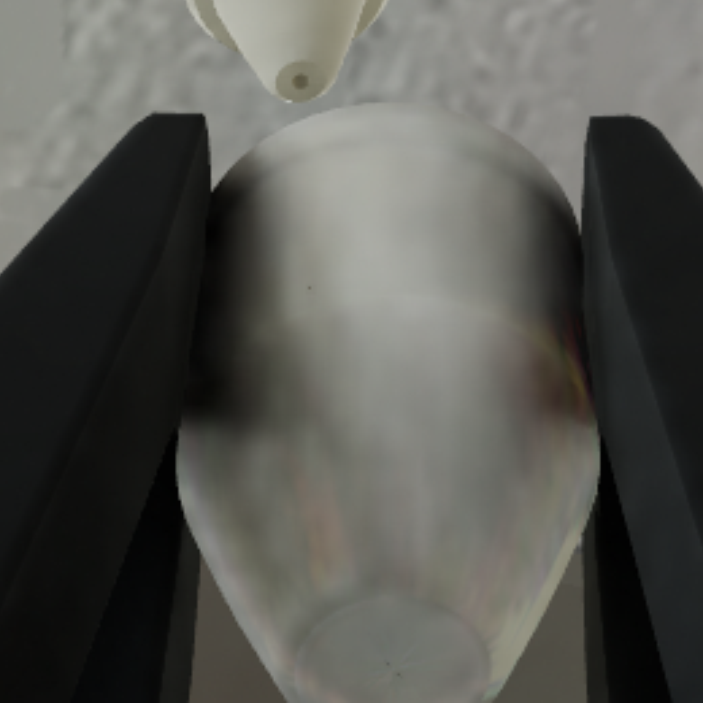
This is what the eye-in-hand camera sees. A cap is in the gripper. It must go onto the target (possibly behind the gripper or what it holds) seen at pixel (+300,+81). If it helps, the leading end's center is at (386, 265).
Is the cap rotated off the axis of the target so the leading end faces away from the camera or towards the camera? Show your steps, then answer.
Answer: Leading end at (386, 265)
20 mm back along its center line: (391, 564)
If it were straight, that would be at (418, 589)
The difference has a component of 26.2 px towards the camera
At about 17.14 px/mm, that's 26.2 / 17.14 = 1.5 mm
Its tail end leans asin(1.5 / 20) = 4° that way, so its leading end points away from the camera
=> Away

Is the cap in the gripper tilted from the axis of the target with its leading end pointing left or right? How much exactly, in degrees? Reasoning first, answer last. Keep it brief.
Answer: Leading end at (386, 265)
20 mm back along its center line: (391, 564)
If it were straight, that would be at (418, 589)
The difference has a component of 25.3 px left
At about 24.1 px/mm, that's 25.3 / 24.1 = 1.0 mm
Its tail end leans asin(1.0 / 20) = 3° that way, so its leading end points right
=> Right, 3°
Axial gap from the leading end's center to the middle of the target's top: 15.3 mm
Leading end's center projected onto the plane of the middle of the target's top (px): (368, 77)
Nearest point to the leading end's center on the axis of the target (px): (310, 270)
